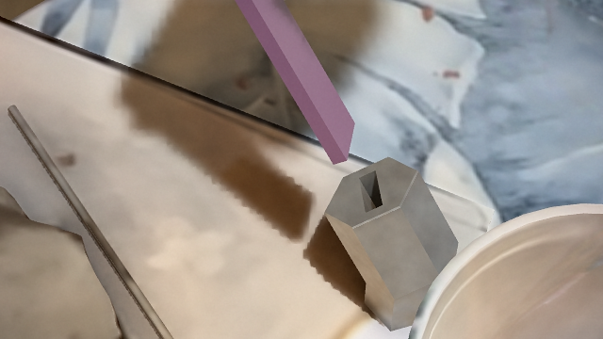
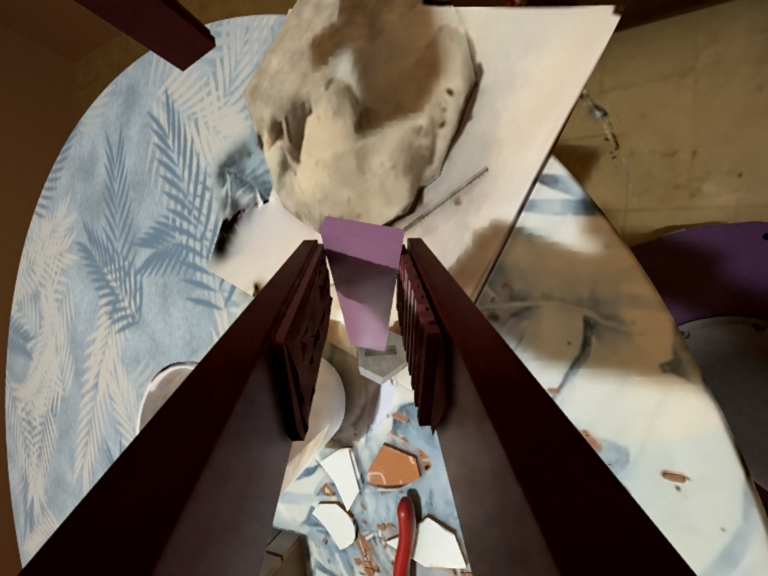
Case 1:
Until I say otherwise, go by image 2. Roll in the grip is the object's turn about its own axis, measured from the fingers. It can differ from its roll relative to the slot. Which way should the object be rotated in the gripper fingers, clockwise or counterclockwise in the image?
Counterclockwise
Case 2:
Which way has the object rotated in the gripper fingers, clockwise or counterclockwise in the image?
Clockwise
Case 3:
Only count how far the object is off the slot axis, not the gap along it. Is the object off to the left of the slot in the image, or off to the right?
It's off to the left.
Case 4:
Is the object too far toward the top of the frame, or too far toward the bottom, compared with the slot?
Too far toward the bottom
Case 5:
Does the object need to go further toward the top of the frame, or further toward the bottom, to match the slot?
Further toward the top
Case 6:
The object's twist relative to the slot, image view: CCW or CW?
CW
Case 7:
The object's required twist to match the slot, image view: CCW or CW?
CCW
